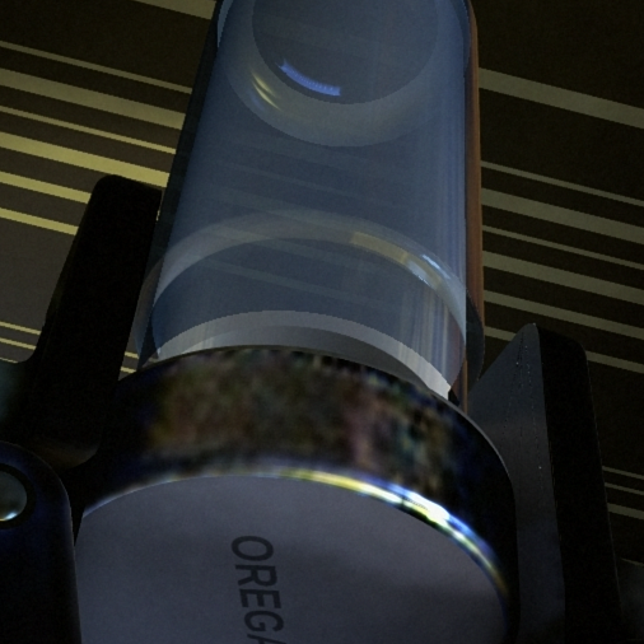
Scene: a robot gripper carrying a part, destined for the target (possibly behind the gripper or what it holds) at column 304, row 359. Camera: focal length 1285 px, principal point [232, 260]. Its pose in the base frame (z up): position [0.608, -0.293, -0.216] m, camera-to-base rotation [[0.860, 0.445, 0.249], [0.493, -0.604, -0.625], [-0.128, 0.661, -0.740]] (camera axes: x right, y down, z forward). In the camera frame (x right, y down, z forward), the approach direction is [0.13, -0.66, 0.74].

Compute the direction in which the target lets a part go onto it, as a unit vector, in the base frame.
[0.00, 0.00, -1.00]
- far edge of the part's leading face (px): [269, 621]
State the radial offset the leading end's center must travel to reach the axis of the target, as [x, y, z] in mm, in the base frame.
[5.5, -10.1, 0.0]
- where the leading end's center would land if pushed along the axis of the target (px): [310, 290]
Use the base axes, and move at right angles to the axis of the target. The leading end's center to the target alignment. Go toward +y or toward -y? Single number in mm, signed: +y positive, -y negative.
-10.1
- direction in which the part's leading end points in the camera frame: [0.12, -0.67, 0.73]
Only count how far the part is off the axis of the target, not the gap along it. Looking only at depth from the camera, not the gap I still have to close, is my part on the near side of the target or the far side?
It's on the near side.
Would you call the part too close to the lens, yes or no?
Yes
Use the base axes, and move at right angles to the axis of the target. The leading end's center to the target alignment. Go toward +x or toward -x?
+x
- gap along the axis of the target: 30.4 mm
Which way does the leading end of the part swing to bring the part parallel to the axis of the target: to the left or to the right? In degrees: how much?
0.4 degrees right
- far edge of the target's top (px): [290, 468]
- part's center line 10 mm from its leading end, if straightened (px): [274, 584]
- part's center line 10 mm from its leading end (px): [274, 585]
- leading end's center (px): [284, 499]
